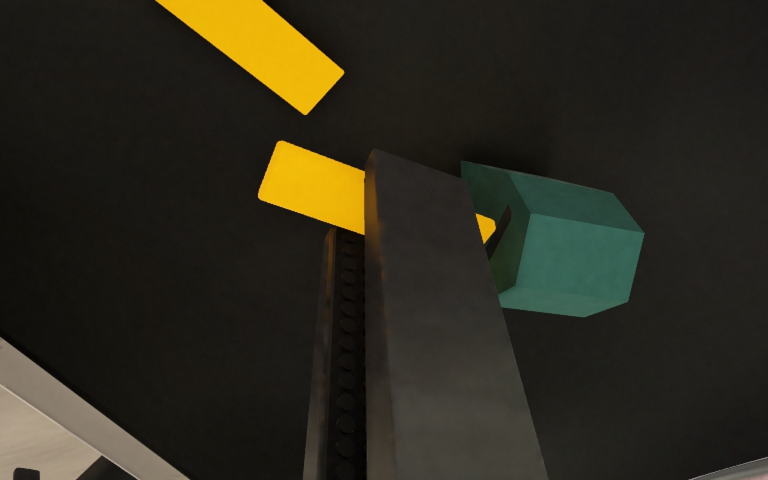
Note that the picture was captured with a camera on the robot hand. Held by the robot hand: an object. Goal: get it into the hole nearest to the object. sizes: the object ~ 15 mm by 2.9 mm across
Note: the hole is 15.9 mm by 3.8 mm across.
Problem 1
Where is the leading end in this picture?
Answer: [479, 247]
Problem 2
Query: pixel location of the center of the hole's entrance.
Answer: [495, 239]
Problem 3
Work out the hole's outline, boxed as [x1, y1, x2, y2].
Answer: [480, 207, 509, 266]
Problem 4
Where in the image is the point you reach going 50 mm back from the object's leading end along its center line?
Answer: [271, 172]
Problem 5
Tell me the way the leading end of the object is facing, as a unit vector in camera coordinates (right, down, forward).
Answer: [0.91, 0.31, 0.28]
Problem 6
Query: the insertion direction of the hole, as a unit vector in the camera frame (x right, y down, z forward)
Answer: [0.95, 0.14, 0.26]
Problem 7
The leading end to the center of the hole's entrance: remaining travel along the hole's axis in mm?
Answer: 3 mm
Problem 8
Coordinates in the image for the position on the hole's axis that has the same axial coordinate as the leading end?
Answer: [481, 237]
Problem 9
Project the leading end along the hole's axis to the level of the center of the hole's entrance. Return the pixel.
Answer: [493, 249]
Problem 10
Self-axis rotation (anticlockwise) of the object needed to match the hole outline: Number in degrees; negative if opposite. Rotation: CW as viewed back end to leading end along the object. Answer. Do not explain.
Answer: 6.6
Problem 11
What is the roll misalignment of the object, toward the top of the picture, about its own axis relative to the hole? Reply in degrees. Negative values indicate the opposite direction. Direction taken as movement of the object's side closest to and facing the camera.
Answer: -6.6
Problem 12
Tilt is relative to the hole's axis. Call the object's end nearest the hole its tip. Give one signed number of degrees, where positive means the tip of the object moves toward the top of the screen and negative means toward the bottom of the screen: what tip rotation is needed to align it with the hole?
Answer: 9.9
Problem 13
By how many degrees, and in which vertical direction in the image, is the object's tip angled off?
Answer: 9.9° down
